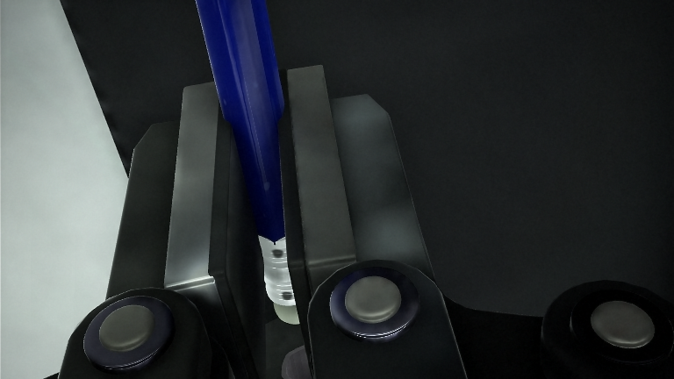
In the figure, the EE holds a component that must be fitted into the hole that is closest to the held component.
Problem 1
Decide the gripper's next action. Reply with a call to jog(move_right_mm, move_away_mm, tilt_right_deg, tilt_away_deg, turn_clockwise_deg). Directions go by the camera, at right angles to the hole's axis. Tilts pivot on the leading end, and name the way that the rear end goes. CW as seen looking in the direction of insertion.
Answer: jog(0.5, 3.3, 0, 5, 0)
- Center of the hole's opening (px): [311, 364]
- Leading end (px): [298, 316]
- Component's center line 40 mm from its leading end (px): [245, 68]
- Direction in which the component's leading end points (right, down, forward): [0.12, 0.80, 0.59]
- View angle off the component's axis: 45 degrees
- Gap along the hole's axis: 12.6 mm
